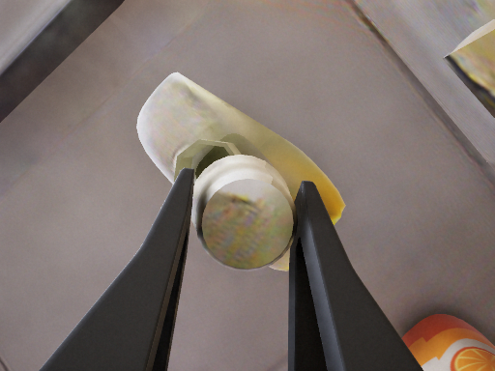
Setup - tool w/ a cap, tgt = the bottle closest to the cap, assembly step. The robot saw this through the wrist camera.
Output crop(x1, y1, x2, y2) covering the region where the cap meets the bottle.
crop(90, 90, 350, 350)
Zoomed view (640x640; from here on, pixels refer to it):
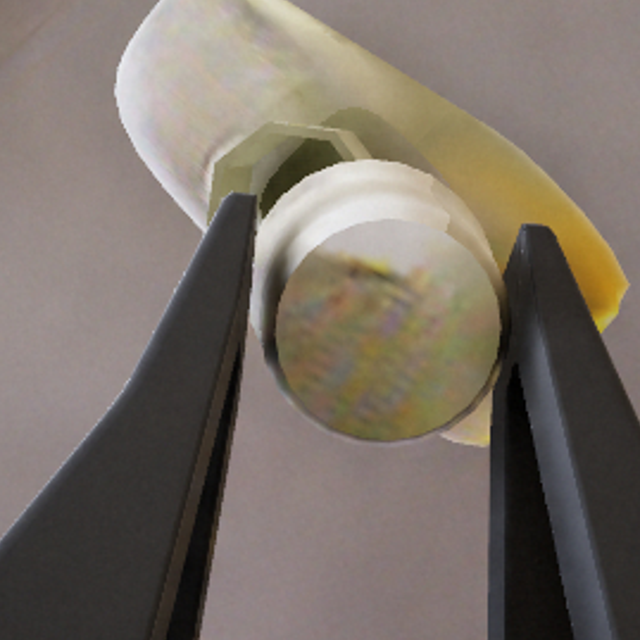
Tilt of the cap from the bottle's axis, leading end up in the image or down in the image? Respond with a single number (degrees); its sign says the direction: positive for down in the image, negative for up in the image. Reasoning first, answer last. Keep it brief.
Leading end at (369, 281)
20 mm back along its center line: (383, 316)
If it were straight, that would be at (351, 304)
The difference has a component of 12.8 px down in the image
At about 9.34 px/mm, that's 12.8 / 9.34 = 1.4 mm
Its rear end leans asin(1.4 / 20) = 4° that way, so its leading end points up in the image
Final answer: -4
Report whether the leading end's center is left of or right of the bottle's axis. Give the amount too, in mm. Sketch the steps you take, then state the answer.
Leading end at (369, 281), bottle at (290, 208)
Gap along the axis ≈ 18.9 mm
Pushed straight on, it lands at (383, 264)
Its miss has a component of 92.4 px right
Scale that way ≈ 7.21 px/mm
Offset = 92.4 / 7.21 = 12.8 mm
Final answer: right, 12.8 mm
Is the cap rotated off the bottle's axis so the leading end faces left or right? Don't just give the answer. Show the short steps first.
Leading end at (369, 281)
20 mm back along its center line: (383, 316)
If it were straight, that would be at (351, 304)
The difference has a component of 32.1 px right
At about 9.38 px/mm, that's 32.1 / 9.38 = 3.4 mm
Its rear end leans asin(3.4 / 20) = 10° that way, so its leading end points left
Final answer: left
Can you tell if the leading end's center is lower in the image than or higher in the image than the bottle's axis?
lower
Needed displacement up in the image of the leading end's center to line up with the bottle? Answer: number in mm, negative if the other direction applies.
7.7
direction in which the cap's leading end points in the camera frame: [-0.09, -0.15, 0.98]
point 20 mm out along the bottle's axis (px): (264, 218)
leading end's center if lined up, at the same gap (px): (265, 217)
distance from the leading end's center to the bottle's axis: 15.0 mm
